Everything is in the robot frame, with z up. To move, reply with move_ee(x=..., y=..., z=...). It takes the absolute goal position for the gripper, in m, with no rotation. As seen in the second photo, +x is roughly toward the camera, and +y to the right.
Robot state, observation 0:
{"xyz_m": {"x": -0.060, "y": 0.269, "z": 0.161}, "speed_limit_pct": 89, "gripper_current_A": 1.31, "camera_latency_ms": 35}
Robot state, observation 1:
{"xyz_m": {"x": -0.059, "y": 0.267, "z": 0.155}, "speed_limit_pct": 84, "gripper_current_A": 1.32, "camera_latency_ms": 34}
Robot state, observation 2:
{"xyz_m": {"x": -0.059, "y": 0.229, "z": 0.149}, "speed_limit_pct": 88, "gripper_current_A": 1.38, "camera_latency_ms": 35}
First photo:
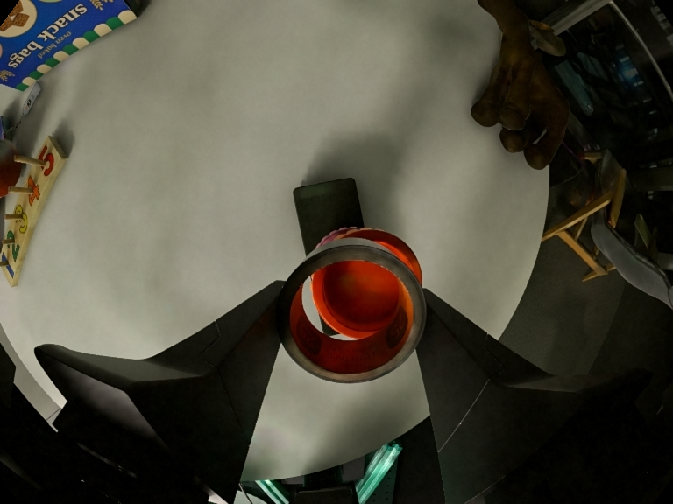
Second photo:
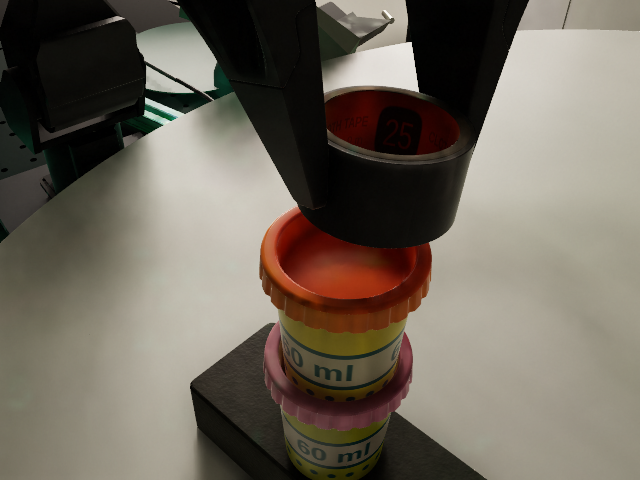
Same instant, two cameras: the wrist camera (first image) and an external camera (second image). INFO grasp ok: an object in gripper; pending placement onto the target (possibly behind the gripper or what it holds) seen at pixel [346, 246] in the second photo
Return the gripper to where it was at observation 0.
move_ee(x=-0.060, y=0.269, z=0.161)
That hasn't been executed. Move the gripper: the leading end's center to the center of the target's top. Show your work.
Now at {"x": -0.059, "y": 0.229, "z": 0.149}
Move by {"x": 0.007, "y": -0.008, "z": -0.012}
x: -0.059 + 0.007 = -0.052
y: 0.229 - 0.008 = 0.221
z: 0.149 - 0.012 = 0.137
=> move_ee(x=-0.052, y=0.221, z=0.137)
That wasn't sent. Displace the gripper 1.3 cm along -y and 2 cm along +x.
move_ee(x=-0.039, y=0.216, z=0.149)
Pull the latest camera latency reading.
35 ms
